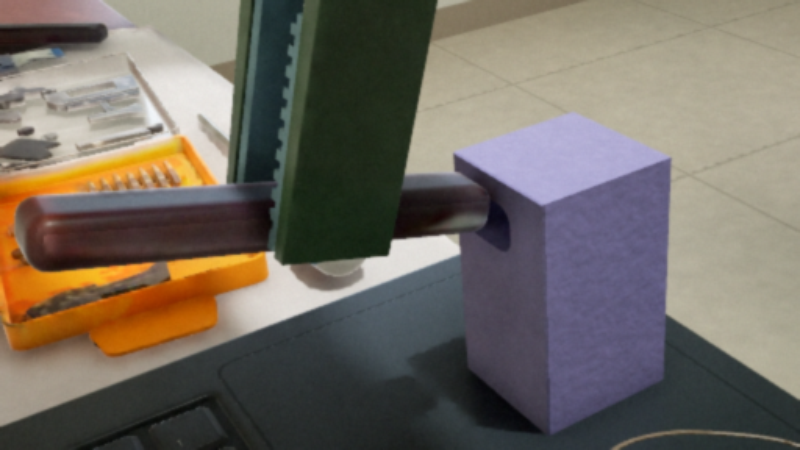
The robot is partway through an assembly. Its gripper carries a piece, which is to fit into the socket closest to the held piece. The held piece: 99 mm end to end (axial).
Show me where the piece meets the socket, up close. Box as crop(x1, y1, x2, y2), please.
crop(410, 100, 590, 280)
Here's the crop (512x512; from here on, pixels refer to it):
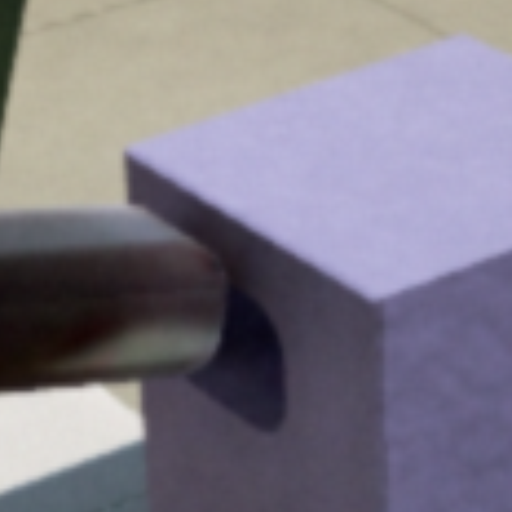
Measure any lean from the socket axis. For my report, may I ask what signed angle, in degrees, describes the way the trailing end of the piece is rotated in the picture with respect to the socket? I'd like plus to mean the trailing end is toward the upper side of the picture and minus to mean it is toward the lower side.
+12.4°
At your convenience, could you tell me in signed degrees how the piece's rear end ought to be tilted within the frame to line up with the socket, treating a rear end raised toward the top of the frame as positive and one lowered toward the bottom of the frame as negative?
-12.4°
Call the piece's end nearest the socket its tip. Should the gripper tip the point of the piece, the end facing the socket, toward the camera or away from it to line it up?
Toward the camera
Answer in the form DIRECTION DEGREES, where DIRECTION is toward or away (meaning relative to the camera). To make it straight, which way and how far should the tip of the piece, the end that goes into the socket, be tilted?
toward 8.2
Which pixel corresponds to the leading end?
(186, 286)
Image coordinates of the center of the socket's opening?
(222, 343)
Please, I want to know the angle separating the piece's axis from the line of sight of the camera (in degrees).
54.6
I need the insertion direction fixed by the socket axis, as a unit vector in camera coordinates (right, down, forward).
[0.86, -0.31, 0.41]
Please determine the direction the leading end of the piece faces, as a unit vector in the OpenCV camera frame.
[0.85, -0.07, 0.52]
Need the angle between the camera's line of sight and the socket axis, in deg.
61.4
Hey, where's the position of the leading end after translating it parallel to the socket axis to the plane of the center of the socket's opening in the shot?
(208, 278)
